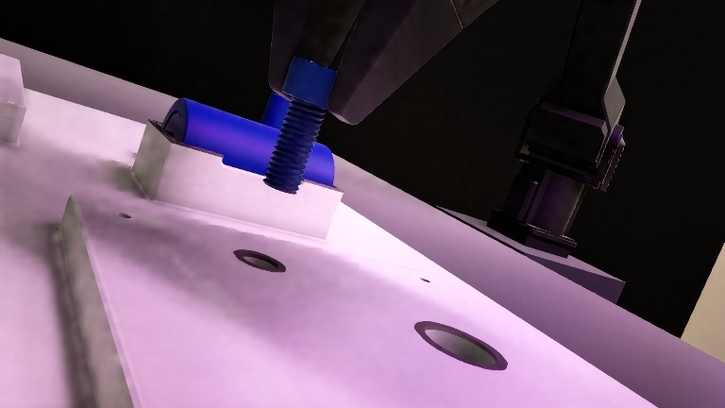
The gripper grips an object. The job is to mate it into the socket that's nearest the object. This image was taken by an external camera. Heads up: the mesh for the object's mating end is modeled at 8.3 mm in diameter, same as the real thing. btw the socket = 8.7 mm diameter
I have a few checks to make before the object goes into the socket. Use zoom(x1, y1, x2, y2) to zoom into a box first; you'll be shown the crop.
zoom(150, 50, 430, 330)
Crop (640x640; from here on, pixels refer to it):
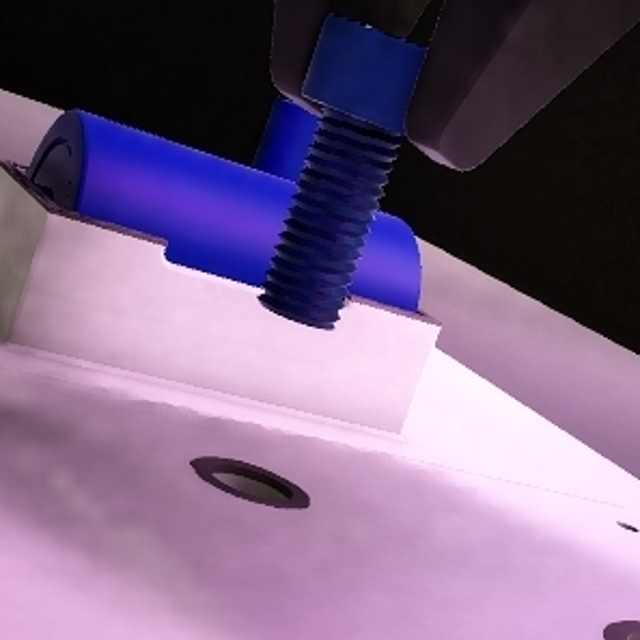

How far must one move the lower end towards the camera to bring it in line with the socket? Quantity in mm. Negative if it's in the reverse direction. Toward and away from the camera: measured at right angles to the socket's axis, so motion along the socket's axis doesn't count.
-2

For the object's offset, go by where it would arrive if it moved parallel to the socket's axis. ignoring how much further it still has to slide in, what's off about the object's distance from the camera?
it's too close

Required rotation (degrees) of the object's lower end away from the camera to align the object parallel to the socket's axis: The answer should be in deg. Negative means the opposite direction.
-2

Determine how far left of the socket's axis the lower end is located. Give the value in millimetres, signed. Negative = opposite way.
1

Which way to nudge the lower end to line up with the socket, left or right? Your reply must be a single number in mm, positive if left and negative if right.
-1

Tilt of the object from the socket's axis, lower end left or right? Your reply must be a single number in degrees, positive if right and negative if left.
0
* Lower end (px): [296, 315]
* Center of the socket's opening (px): [251, 482]
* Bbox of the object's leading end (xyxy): [255, 299, 336, 330]
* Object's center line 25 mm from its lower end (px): [381, 69]
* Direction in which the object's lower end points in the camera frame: [-0.35, 0.92, 0.16]

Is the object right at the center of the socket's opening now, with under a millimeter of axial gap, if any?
No
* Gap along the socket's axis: 18 mm
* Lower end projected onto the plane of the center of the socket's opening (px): [236, 483]
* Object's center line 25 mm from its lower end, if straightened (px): [383, 70]
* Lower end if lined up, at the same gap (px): [311, 317]
